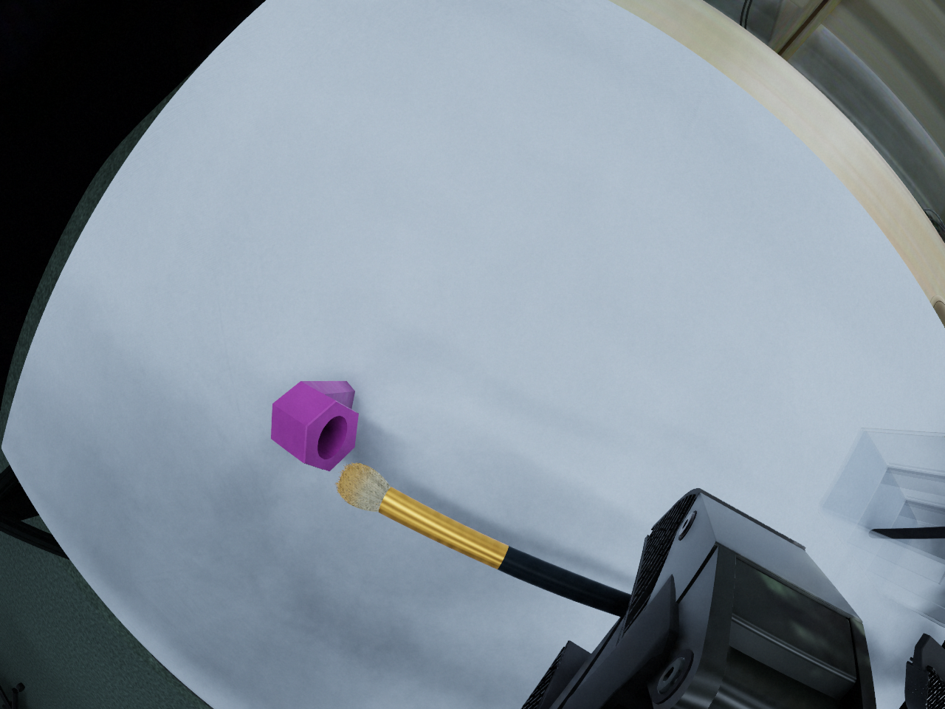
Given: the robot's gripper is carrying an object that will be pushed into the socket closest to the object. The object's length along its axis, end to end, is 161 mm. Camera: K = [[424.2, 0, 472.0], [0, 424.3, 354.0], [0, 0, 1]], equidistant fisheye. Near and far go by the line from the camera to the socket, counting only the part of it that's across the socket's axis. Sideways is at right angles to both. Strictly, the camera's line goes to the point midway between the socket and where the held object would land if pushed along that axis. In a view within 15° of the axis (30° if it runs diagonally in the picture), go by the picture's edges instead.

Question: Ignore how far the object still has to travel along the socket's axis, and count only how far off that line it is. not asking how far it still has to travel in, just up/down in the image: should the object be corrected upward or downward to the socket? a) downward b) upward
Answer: b

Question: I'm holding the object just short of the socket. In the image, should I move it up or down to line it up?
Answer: up

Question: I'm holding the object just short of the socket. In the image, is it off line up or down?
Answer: down

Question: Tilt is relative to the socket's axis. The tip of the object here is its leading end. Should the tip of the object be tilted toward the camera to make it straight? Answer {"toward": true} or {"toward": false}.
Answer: {"toward": false}
